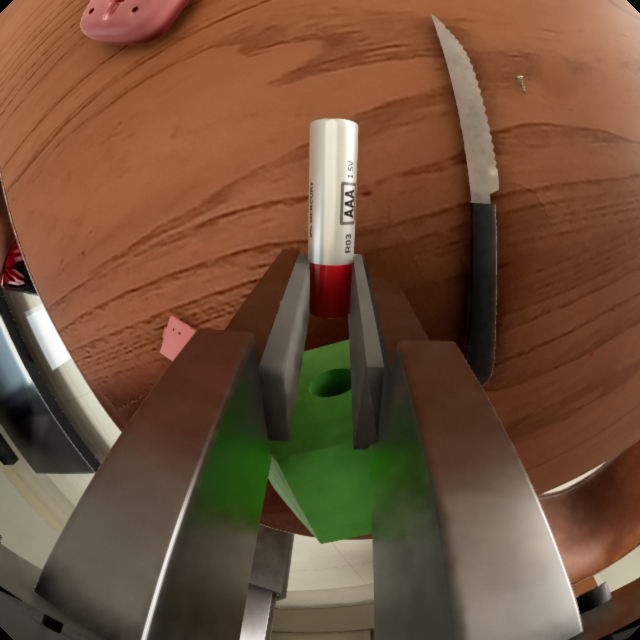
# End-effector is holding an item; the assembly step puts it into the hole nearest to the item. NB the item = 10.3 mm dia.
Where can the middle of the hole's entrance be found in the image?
(333, 381)
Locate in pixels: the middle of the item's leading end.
(328, 315)
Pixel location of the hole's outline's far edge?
(330, 370)
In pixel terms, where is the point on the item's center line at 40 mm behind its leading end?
(333, 142)
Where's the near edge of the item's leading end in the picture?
(331, 323)
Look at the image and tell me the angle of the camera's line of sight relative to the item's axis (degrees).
67.6°
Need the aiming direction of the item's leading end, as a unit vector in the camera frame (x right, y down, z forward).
[-0.02, 0.92, 0.40]
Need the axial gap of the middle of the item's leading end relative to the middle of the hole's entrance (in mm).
17 mm
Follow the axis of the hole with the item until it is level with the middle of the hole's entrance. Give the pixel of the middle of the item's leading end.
(344, 374)
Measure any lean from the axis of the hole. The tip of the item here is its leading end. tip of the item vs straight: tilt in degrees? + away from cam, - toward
+5.5°
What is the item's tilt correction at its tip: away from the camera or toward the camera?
The tip needs 5.5° toward the camera.
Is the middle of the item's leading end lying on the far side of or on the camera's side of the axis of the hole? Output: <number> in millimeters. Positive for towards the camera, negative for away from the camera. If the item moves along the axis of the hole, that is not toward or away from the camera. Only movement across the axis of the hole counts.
-2
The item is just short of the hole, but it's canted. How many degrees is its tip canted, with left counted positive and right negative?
+15.2°
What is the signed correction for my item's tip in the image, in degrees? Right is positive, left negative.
15.2°
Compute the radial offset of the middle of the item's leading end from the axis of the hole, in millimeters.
4 mm
